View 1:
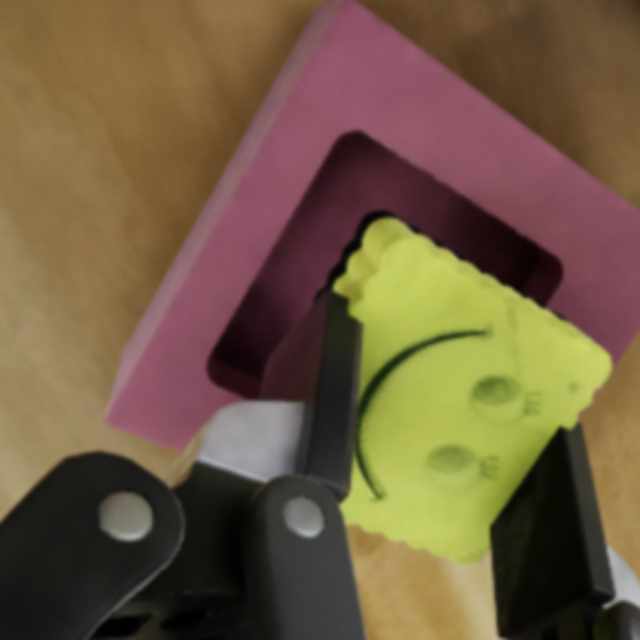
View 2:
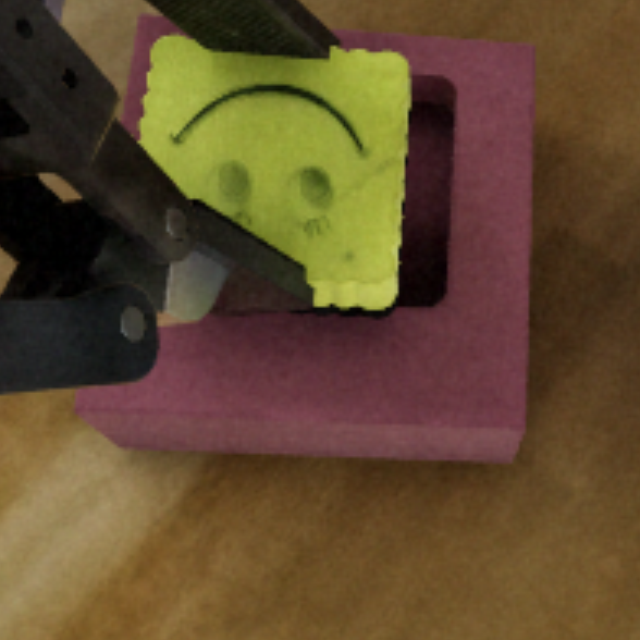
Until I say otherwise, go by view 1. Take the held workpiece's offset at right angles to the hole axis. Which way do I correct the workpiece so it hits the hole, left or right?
left

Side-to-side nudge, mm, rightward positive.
-2.0 mm

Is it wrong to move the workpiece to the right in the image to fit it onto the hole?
Yes

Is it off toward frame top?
No

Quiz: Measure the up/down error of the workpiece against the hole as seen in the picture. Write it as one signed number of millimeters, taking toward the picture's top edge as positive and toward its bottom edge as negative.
-9.9 mm

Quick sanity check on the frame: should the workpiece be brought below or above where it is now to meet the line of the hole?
Above
